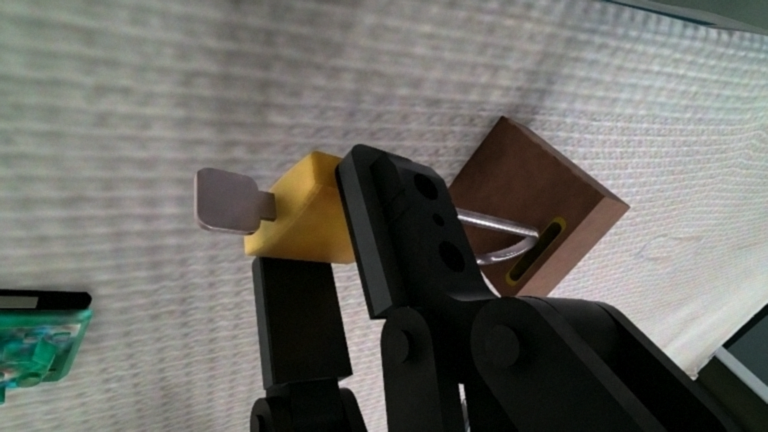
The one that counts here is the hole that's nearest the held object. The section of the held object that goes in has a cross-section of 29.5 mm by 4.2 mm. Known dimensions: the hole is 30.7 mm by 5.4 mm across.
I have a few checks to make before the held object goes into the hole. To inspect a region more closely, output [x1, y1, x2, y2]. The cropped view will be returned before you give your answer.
[190, 10, 610, 430]
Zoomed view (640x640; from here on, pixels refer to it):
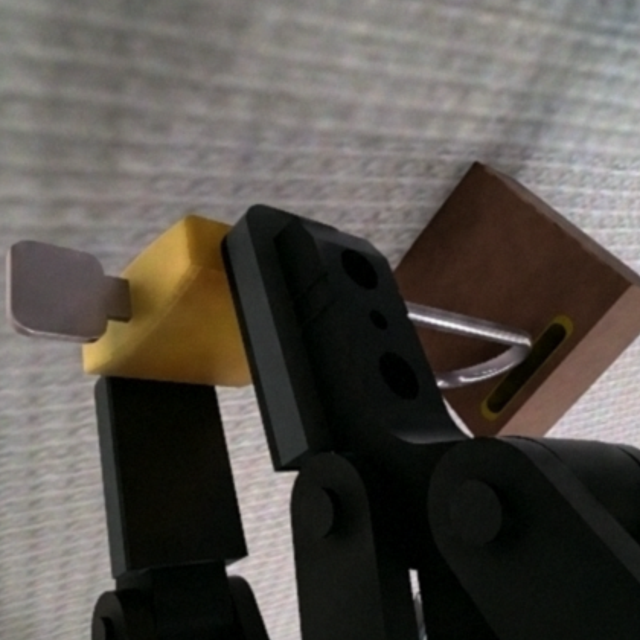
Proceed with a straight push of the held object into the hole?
Not yet. Twist the held object 23° counterclockwise, as seen from its back end. Then slide it straight in.
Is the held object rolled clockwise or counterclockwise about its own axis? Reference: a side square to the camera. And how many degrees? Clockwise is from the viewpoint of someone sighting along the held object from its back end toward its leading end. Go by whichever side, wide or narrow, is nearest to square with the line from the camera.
32° counterclockwise
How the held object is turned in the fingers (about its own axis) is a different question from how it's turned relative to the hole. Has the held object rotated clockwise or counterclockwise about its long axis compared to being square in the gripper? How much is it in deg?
5° clockwise
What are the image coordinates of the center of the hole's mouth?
[524, 369]
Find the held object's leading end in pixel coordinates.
[505, 365]
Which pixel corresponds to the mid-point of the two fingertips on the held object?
[219, 337]
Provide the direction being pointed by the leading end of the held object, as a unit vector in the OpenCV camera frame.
[0.76, 0.15, 0.63]
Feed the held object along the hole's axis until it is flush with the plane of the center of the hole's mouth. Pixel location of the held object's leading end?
[525, 369]
